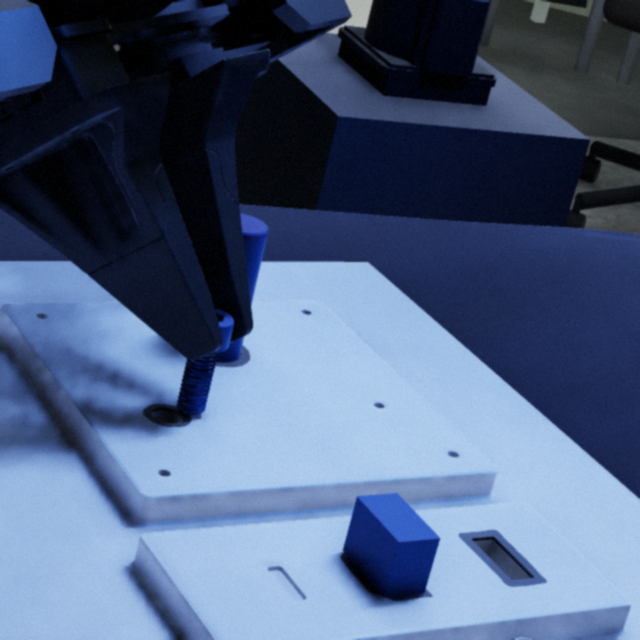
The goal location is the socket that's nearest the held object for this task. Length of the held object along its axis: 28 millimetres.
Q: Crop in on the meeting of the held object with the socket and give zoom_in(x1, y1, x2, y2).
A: zoom_in(100, 330, 240, 470)
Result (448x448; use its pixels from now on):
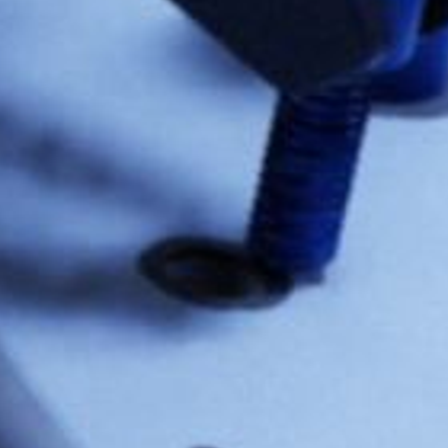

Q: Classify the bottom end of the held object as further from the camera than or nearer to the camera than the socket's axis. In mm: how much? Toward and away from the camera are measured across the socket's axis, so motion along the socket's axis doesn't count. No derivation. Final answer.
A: 4.8 mm further

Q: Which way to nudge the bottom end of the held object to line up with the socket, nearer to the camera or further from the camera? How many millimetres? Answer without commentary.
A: 4.8 mm nearer

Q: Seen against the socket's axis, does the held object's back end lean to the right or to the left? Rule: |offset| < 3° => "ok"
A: ok

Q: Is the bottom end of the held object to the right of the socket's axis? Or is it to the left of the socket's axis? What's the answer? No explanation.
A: right

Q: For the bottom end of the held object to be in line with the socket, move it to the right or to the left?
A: left
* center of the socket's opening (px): (215, 272)
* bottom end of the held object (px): (289, 250)
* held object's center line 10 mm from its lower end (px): (313, 147)
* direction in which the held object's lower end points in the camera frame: [-0.23, 0.89, 0.39]
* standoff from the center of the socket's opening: 1.1 mm
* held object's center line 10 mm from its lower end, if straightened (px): (312, 147)
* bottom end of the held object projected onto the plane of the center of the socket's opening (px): (287, 261)
